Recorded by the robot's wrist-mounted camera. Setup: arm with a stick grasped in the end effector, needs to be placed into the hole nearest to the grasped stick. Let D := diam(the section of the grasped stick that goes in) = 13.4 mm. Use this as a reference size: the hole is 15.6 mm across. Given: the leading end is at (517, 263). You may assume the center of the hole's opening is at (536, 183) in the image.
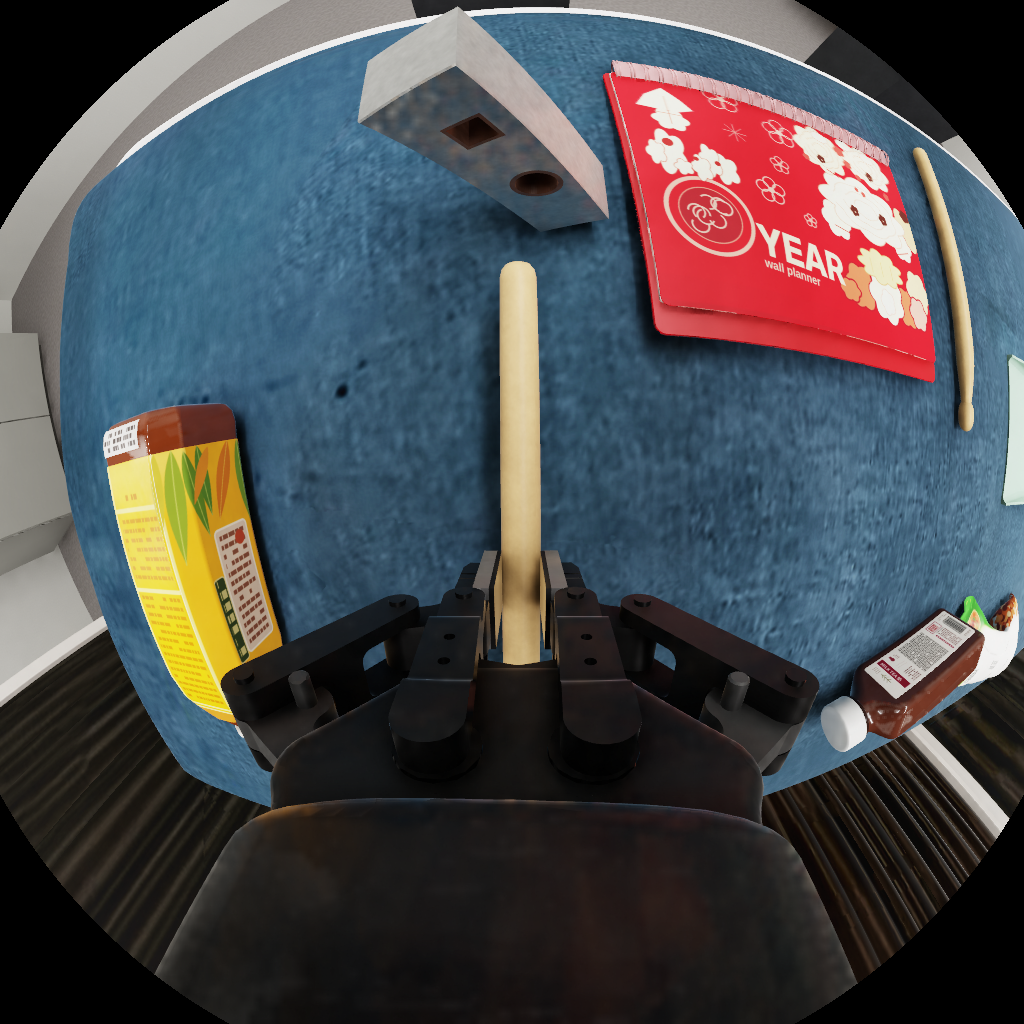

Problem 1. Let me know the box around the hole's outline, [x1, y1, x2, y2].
[514, 173, 558, 194]

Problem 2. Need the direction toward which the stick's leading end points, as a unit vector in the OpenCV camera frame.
[-0.01, -0.97, -0.24]

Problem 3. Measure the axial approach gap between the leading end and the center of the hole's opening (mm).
30.1 mm

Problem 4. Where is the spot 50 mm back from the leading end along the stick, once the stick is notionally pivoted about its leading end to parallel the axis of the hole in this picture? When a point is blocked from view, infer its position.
(523, 395)

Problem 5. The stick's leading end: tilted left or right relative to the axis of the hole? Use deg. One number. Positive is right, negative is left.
1

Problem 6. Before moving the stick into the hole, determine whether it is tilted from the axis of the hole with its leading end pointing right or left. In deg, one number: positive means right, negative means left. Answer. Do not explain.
1

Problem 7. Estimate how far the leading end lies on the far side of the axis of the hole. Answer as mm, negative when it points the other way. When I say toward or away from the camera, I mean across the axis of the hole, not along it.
8.2

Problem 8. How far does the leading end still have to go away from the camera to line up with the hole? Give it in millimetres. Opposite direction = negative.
-8.2
